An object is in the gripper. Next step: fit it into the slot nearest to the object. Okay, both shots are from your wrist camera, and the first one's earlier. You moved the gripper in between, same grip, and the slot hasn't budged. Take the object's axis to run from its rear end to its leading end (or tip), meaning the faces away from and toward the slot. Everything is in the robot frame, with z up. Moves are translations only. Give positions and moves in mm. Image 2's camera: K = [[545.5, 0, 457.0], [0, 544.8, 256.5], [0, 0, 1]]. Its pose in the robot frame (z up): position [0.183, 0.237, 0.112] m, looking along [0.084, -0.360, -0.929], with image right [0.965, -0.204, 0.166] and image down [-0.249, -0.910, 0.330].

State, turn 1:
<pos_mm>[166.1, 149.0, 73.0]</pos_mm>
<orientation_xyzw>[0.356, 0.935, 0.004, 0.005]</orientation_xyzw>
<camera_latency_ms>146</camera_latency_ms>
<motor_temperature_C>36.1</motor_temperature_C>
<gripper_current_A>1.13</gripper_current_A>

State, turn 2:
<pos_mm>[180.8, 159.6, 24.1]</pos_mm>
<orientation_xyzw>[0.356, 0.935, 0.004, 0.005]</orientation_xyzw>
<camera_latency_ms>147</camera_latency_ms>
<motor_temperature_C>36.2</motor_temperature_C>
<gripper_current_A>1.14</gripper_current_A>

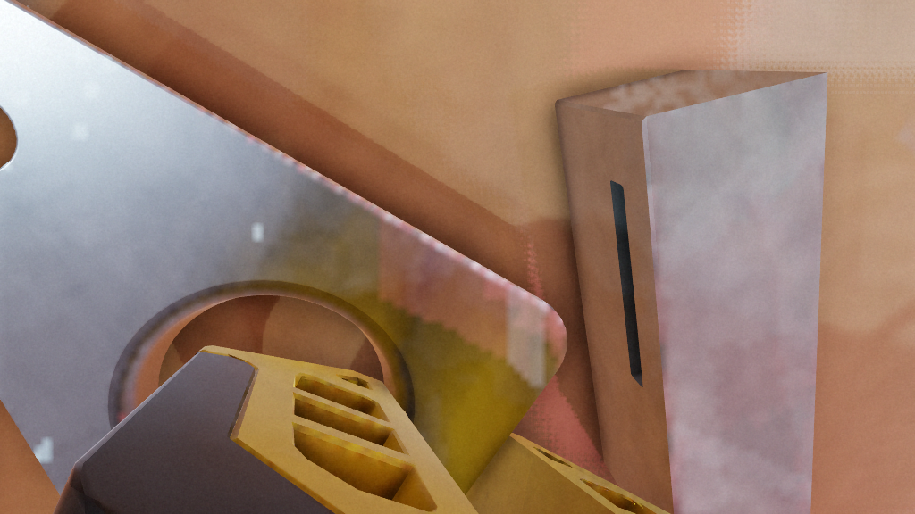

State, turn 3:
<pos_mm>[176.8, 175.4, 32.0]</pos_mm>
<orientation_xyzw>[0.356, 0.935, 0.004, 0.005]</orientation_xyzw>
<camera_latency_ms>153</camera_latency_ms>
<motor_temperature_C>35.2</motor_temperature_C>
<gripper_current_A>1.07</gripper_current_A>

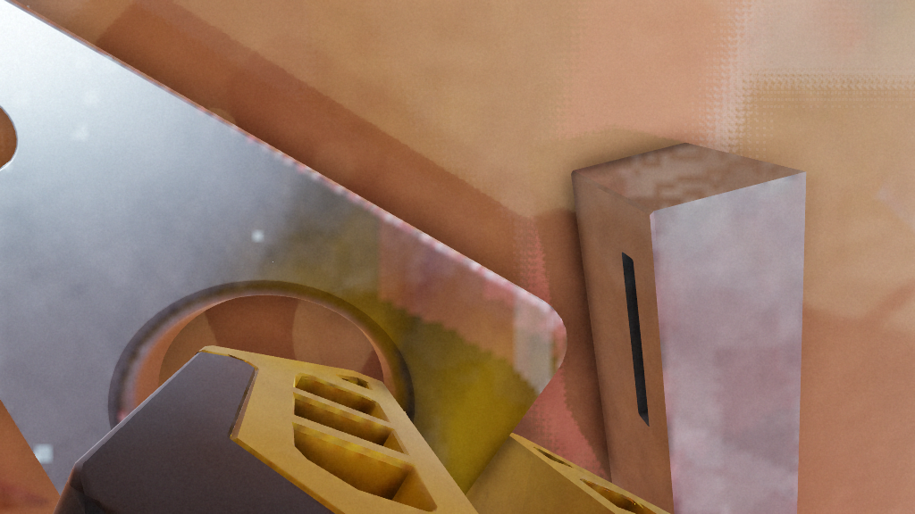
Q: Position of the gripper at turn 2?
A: [180.8, 159.6, 24.1]
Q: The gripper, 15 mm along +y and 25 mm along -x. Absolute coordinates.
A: [151.8, 190.4, 32.0]
